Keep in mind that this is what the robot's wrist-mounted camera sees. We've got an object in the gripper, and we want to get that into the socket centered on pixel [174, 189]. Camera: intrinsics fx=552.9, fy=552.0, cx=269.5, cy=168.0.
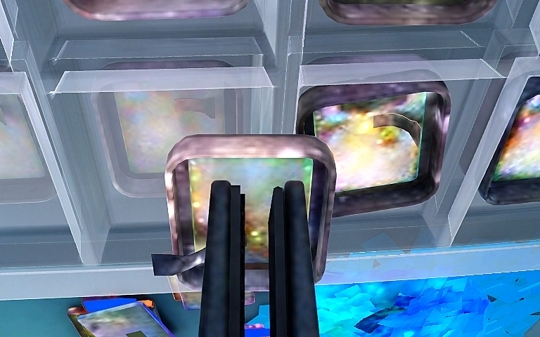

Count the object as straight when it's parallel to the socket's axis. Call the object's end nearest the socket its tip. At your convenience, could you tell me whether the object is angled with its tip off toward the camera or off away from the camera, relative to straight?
Away

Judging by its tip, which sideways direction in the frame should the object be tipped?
Left

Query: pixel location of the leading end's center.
(250, 205)

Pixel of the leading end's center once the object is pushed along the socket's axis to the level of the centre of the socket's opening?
(248, 187)

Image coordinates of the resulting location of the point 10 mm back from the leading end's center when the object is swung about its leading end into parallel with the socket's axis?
(253, 236)
